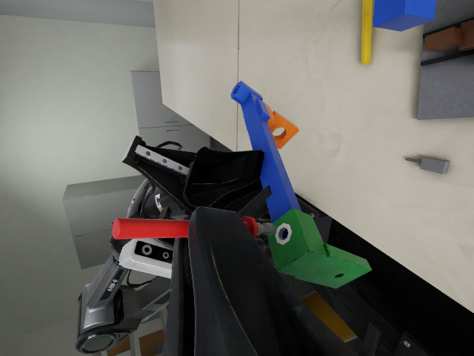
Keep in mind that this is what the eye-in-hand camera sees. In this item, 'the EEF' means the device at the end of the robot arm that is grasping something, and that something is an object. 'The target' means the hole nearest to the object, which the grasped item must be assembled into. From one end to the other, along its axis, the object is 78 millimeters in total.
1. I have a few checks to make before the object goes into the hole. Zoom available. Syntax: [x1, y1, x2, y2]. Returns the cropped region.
[220, 170, 320, 270]
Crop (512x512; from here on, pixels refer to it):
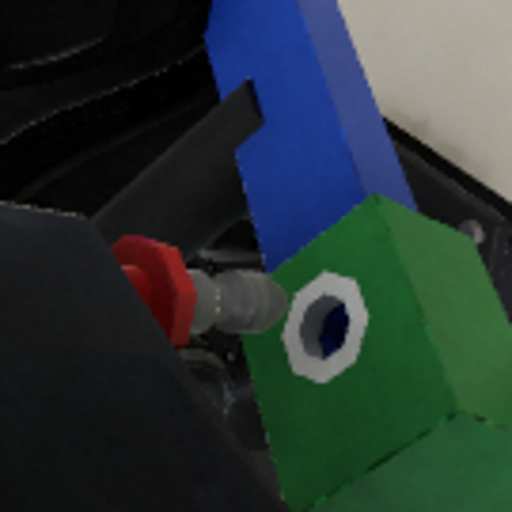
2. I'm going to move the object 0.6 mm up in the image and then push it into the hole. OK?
No. That move goes the wrong way. Tilt the object's rear end 13 degrees up in the image and 11 degrees farther from the camera, pivoting on its leading end. Move the object 0.6 mm down in the image. Then push it straight in.
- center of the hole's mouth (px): x=324, y=326
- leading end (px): x=277, y=302
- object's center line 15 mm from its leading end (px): x=176, y=302
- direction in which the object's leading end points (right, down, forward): [0.72, 0.14, 0.68]
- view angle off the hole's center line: 45 degrees
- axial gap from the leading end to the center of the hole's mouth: 7.2 mm
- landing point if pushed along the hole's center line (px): x=325, y=320
